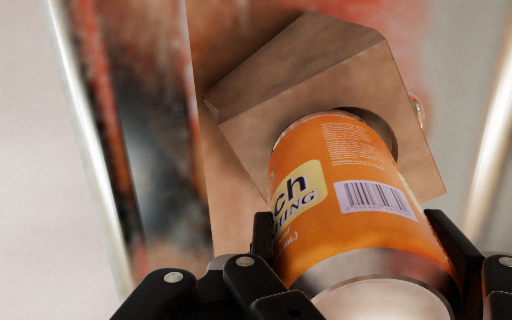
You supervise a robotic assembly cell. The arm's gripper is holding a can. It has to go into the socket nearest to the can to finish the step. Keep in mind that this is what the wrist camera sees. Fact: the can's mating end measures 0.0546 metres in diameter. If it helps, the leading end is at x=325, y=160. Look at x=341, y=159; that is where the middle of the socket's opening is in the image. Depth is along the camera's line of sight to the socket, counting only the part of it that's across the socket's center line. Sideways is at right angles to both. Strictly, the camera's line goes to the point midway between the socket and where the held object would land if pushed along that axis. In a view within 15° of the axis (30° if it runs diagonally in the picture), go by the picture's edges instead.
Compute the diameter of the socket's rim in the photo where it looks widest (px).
115

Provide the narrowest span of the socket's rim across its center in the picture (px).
97

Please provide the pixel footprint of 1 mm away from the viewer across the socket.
1.7

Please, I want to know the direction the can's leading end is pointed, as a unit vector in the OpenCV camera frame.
[0.01, -0.47, 0.88]

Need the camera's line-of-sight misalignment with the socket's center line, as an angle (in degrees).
31

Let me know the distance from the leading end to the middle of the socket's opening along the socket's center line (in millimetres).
5.3

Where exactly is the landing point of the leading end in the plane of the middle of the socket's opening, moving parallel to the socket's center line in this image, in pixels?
x=323, y=155

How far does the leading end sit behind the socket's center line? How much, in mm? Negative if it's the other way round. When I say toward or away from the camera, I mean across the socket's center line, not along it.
-5.6

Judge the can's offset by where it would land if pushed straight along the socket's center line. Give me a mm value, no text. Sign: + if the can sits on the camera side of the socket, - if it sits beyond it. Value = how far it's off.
5.6

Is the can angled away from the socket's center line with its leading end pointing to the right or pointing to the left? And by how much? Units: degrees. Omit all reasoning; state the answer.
1 deg right

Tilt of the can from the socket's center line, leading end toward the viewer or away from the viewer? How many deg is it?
1 deg away

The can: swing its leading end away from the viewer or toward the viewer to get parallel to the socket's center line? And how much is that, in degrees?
1 deg toward

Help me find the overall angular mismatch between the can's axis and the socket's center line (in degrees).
2
